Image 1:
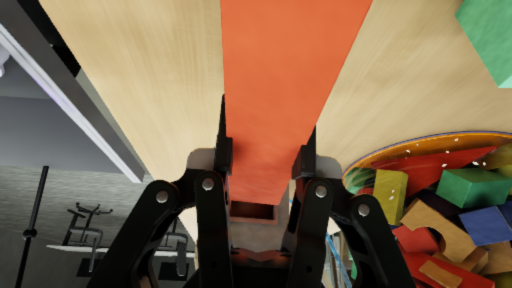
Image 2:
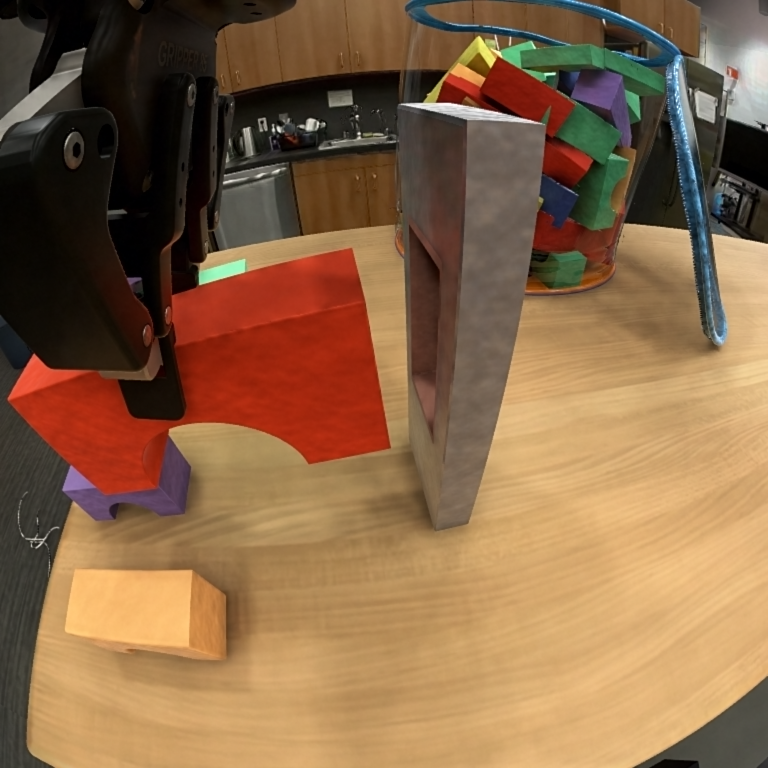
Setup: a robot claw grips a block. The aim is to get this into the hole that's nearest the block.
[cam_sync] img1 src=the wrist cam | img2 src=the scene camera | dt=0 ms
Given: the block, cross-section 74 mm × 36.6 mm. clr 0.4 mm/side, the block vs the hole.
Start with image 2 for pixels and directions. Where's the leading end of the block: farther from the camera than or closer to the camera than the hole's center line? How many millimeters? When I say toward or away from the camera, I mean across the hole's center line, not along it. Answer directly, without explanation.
Farther, 4.4 mm
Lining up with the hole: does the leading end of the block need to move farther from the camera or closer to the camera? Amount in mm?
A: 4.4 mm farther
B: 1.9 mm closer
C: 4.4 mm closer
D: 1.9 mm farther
C
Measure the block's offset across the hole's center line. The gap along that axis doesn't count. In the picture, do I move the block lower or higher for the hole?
Move it higher in the picture.
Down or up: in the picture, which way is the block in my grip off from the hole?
down
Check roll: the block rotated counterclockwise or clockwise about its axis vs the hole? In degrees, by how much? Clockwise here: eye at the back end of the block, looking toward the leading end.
Clockwise, 1°
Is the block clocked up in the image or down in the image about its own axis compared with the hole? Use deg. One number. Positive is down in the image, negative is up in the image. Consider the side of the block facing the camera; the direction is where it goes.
+1
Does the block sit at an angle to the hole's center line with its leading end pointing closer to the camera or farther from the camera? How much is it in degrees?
Closer, 2°
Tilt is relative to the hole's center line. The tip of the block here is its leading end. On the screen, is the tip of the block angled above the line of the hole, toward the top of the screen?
Yes
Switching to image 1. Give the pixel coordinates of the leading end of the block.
(257, 158)
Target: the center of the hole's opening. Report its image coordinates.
(255, 174)
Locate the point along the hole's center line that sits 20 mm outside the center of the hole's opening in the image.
(256, 165)
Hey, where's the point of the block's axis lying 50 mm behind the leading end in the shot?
(264, 121)
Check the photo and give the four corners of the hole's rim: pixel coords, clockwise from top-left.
(238, 136), (277, 139), (275, 220), (228, 216)
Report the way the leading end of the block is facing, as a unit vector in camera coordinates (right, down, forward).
[-0.08, 0.54, 0.84]
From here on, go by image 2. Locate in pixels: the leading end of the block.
(372, 355)
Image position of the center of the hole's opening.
(422, 336)
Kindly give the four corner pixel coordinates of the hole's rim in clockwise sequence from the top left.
(408, 223), (439, 270), (432, 436), (412, 375)
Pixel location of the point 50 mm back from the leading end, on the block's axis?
(247, 381)
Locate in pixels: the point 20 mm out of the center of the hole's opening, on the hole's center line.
(369, 344)
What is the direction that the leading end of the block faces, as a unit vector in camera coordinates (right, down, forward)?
[0.98, -0.20, 0.04]
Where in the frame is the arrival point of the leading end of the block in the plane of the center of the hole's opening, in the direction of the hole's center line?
(422, 347)
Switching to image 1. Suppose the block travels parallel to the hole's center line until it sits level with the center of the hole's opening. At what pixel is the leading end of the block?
(256, 168)
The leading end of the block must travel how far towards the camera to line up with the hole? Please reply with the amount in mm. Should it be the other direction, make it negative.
+6.0
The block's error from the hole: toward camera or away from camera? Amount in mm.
Away from camera, 6.0 mm.
